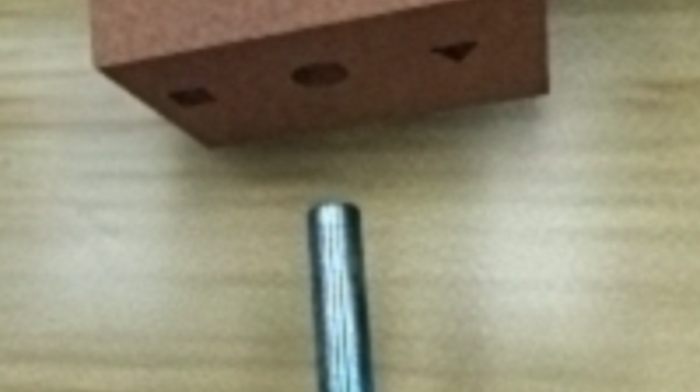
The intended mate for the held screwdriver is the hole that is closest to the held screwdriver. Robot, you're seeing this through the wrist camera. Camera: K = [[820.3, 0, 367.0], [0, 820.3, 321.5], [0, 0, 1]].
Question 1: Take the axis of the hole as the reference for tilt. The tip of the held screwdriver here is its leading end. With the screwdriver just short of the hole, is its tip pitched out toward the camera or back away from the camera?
Back away from the camera
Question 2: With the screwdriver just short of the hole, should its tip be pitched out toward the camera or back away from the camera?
Out toward the camera
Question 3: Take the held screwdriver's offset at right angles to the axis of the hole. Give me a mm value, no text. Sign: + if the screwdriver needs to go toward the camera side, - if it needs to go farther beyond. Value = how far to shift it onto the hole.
-3
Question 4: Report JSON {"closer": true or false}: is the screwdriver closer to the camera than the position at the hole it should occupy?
{"closer": true}
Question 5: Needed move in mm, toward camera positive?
-3 mm
